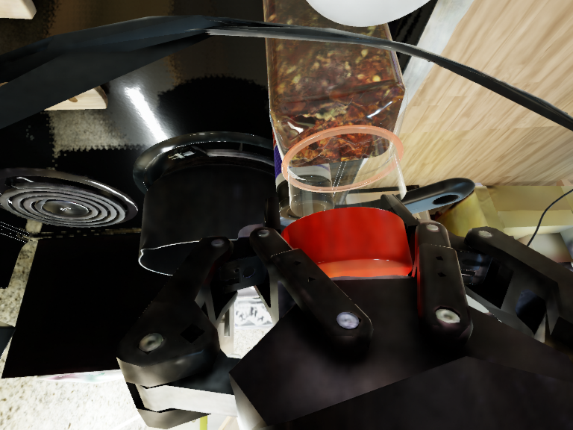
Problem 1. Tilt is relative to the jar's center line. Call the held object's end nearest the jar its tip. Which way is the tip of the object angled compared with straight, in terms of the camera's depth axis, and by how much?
Away from the camera, 5°
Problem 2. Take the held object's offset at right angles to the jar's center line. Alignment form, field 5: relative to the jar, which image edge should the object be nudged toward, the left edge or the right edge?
Right edge
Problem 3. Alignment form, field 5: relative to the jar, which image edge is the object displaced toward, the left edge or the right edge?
Left edge
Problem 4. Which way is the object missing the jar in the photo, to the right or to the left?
It's missing it to the left.
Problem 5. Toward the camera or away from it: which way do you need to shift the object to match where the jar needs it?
Toward
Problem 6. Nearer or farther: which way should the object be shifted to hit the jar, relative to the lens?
Nearer
